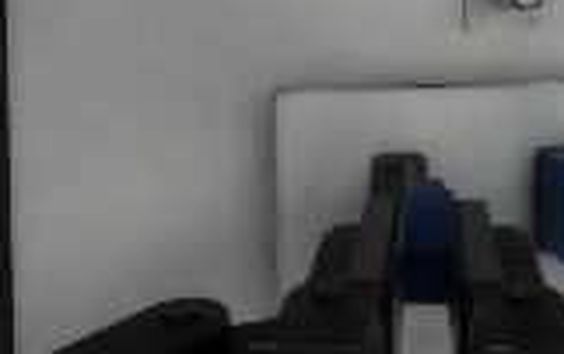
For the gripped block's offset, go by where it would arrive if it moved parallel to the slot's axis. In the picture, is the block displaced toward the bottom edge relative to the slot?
Yes
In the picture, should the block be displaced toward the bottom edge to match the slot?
No
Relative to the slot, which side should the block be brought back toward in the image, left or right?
Left
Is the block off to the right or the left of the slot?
It's off to the right.
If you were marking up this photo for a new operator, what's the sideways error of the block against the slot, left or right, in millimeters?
Right, 5 mm
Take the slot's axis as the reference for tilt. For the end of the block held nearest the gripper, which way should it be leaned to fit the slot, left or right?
right
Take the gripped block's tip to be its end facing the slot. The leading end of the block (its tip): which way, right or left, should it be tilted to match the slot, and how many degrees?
Left, 14°
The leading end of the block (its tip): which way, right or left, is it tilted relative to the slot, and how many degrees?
Right, 14°
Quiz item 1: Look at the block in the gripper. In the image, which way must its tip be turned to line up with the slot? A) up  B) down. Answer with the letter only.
B
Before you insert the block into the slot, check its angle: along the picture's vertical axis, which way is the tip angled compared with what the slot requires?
Up
